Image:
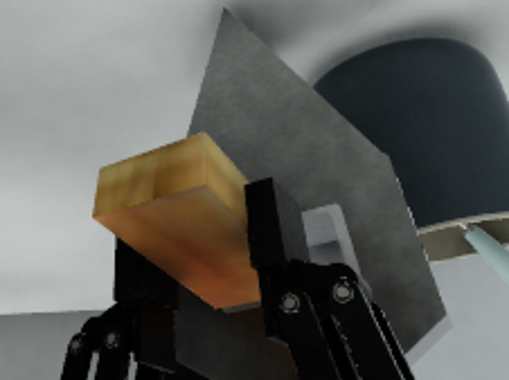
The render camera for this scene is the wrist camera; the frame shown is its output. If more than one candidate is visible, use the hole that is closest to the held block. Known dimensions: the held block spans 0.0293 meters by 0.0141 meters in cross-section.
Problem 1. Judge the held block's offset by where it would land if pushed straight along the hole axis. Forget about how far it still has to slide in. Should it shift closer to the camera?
Yes
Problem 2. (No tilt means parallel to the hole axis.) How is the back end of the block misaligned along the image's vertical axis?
Tilted up
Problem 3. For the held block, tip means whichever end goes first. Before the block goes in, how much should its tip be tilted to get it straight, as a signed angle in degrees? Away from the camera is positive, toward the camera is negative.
+12°
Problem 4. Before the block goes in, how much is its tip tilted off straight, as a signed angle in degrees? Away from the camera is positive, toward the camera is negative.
-12°
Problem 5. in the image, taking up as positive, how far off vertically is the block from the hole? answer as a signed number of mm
-7.4 mm
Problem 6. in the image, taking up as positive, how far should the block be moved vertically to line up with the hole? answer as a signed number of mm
+7.4 mm
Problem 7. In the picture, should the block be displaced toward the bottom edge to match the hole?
No
